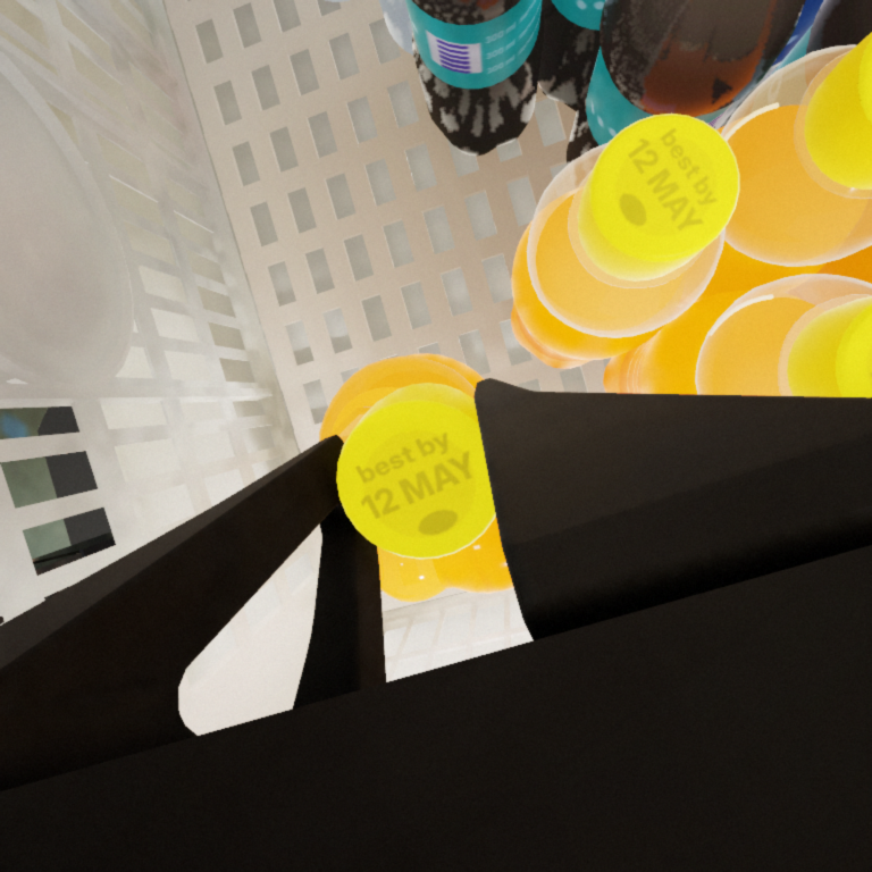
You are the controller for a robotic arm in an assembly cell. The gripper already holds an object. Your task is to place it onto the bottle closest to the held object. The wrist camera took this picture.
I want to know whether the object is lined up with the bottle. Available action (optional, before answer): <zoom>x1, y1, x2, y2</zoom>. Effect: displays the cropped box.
<zoom>290, 240, 630, 580</zoom>
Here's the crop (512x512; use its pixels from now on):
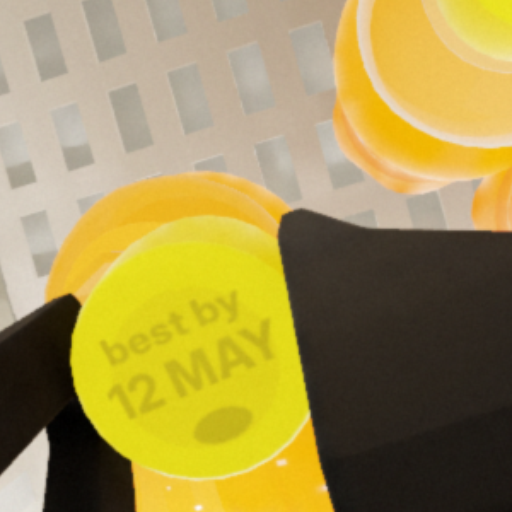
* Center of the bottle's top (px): (131, 328)
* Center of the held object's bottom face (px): (209, 320)
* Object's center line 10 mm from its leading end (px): (201, 343)
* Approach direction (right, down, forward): [0.12, -0.08, 0.99]
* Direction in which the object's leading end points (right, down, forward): [0.08, -0.25, 0.97]
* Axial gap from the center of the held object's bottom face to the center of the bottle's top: 9.0 mm
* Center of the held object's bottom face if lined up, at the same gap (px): (115, 336)
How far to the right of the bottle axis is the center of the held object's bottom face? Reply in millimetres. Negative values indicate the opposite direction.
12.6
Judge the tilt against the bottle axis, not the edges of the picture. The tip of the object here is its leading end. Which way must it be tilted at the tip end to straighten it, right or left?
right
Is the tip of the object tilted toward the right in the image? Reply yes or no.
no
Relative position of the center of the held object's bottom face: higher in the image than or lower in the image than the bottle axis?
Higher
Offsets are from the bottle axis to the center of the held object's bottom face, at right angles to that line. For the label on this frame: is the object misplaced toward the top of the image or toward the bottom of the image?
Top
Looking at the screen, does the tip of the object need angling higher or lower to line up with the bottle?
Lower
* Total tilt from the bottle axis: 10.0 degrees
